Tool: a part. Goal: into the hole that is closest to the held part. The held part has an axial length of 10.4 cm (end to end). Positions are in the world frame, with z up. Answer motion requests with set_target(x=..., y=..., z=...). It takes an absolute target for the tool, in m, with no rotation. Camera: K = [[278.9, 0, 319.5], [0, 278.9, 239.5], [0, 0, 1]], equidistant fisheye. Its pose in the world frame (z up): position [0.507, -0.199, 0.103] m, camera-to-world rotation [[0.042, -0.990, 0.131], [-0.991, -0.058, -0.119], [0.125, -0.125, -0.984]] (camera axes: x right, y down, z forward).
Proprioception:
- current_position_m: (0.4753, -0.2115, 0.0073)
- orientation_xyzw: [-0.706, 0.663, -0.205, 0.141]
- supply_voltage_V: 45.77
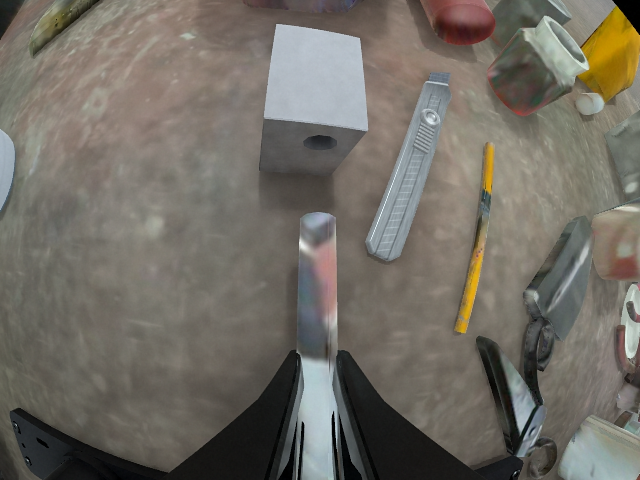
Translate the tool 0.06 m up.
set_target(x=0.4753, y=-0.2115, z=0.0673)

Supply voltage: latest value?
45.77 V
